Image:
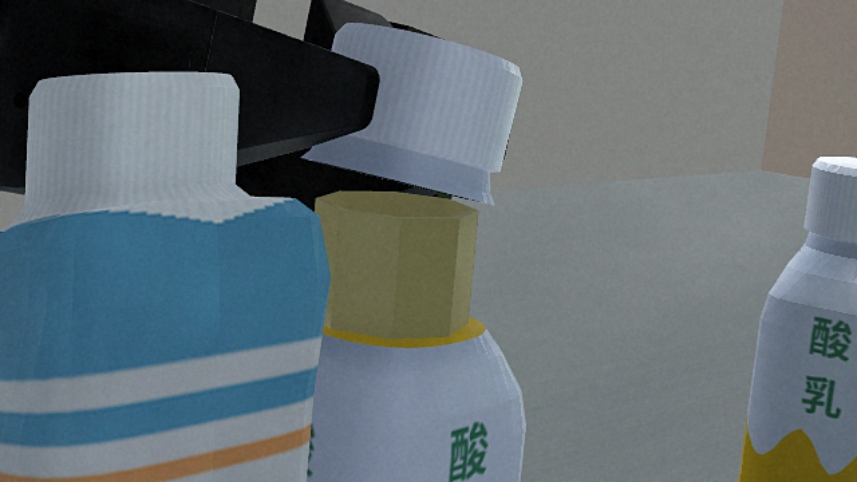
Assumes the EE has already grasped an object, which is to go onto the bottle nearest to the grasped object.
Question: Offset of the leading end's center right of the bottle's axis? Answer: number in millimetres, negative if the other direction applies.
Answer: -0.1
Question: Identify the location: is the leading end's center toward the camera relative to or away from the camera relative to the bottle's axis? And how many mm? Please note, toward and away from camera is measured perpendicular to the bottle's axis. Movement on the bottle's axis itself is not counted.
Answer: 0.3 mm toward
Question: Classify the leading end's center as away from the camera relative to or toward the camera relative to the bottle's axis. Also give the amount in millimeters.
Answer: 0.3 mm toward
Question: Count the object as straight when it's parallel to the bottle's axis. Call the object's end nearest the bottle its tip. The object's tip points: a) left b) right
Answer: a
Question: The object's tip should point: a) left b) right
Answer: b
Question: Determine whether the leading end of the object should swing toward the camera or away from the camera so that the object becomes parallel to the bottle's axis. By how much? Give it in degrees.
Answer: 9° away
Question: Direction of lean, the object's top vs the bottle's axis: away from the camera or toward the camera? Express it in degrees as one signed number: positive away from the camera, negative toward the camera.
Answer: 9
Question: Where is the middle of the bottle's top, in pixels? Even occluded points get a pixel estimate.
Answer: (397, 204)
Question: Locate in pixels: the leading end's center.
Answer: (398, 182)
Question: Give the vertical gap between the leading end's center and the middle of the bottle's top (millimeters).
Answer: 4.3
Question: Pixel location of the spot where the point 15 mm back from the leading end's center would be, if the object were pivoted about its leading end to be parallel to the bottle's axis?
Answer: (404, 103)
